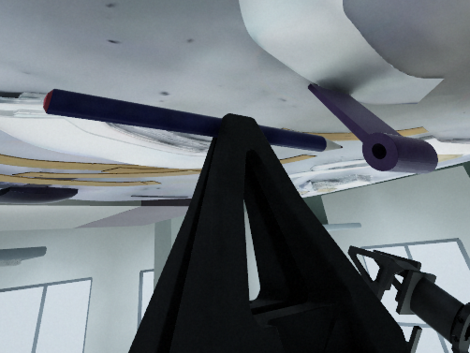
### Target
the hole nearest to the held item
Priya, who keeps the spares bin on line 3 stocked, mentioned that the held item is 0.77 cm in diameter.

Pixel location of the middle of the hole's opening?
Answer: (378, 151)

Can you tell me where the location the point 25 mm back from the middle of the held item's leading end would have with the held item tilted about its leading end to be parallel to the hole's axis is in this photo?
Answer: (309, 143)

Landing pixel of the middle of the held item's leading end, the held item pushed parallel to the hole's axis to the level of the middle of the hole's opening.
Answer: (382, 151)

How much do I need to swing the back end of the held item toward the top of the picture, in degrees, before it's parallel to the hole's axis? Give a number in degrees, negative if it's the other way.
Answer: -1

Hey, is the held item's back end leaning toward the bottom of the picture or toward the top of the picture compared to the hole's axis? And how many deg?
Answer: 1° up

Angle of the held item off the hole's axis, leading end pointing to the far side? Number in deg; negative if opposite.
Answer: 1

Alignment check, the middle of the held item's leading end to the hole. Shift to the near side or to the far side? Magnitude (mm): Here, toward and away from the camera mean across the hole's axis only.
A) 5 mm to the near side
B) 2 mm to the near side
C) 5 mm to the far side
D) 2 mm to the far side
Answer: D

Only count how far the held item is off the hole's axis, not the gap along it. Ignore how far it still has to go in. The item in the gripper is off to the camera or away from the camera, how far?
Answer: To the camera, 2 mm.
